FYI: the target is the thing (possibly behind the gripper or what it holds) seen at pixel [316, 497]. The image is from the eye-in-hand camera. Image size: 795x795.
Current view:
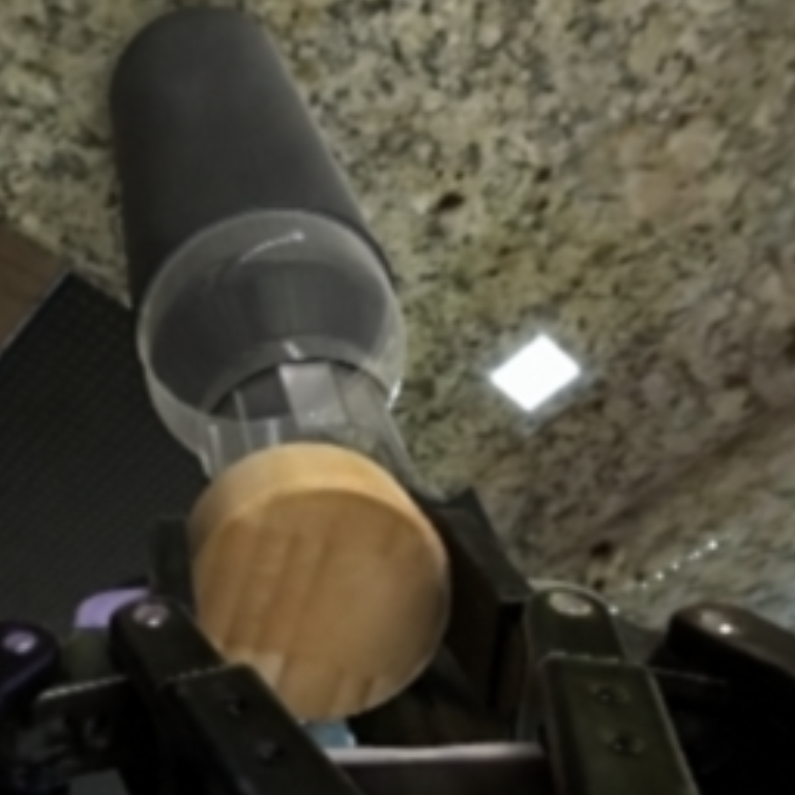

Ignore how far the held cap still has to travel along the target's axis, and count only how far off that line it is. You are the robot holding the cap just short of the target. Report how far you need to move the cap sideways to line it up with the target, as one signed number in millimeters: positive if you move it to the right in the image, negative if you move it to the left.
+6.8 mm
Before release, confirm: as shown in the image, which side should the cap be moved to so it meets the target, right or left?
Right
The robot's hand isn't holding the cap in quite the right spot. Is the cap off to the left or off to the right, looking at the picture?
It's off to the left.
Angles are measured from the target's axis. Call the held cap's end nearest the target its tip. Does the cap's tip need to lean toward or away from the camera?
It needs to lean toward the camera.
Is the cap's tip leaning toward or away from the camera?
It's leaning away from the camera.
